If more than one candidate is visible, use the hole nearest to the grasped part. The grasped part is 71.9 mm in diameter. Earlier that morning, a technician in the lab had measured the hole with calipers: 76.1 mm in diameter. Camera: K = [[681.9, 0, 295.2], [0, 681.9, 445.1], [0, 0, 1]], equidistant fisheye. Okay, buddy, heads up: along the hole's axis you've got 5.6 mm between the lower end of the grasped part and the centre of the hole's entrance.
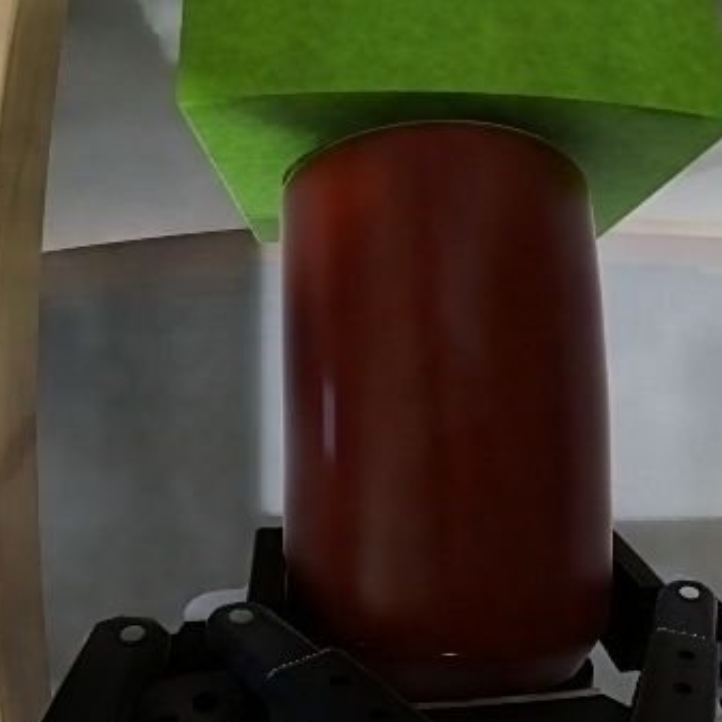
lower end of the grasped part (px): [434, 187]
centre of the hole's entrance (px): [430, 187]
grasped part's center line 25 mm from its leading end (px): [440, 288]
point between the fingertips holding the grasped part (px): [430, 543]
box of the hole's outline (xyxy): [282, 125, 577, 228]
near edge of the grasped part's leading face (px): [430, 115]
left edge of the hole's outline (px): [285, 194]
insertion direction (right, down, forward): [0.00, -1.00, -0.03]
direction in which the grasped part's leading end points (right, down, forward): [-0.01, -1.00, 0.05]
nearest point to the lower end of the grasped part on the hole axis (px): [431, 207]
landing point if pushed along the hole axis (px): [432, 165]
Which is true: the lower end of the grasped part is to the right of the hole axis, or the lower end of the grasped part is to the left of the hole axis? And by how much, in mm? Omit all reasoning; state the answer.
0.9 mm right
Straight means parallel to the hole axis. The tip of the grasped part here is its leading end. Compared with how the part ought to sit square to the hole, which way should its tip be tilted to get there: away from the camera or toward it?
Toward it
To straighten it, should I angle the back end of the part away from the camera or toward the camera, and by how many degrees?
Away from the camera, 4 degrees
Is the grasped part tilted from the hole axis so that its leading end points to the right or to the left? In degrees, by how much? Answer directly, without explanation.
1° left
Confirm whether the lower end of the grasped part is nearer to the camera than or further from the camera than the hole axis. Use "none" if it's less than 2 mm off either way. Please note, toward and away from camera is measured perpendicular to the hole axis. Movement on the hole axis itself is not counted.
nearer
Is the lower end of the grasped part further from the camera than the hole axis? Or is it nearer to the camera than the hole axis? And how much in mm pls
15.2 mm nearer
